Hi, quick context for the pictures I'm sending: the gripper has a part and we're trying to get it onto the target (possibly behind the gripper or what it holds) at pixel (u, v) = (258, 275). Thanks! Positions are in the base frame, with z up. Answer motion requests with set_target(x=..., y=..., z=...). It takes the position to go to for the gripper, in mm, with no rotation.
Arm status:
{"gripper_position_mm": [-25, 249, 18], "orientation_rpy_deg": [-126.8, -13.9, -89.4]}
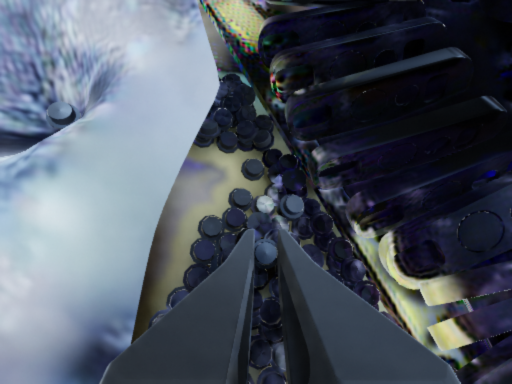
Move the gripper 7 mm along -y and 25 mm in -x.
set_target(x=-50, y=242, z=18)
